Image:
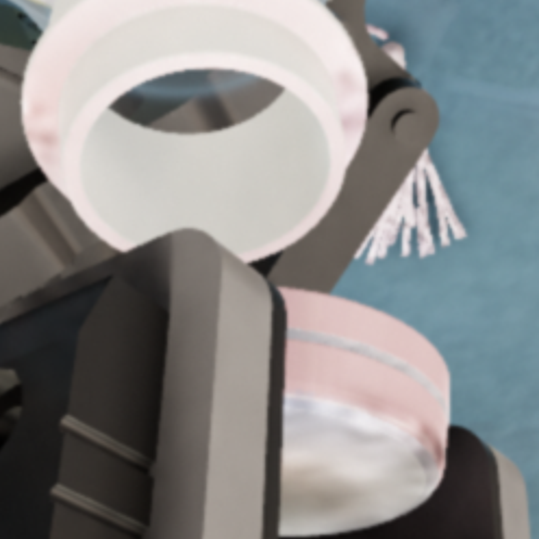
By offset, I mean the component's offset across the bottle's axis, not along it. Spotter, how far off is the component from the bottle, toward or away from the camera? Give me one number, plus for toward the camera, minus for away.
-4 mm

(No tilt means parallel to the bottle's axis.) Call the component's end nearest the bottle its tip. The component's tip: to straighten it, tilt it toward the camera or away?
Away, by 11°.

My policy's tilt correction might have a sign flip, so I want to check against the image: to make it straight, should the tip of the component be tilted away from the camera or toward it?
The tip should be tilted away from the camera.

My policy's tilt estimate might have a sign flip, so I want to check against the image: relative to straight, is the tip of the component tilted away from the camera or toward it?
The tip is tilted toward the camera.

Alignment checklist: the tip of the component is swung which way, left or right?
right

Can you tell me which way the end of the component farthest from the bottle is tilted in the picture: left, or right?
Left

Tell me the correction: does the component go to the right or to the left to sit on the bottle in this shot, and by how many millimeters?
To the left, 3 millimeters

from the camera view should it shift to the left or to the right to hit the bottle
to the left

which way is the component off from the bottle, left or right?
right
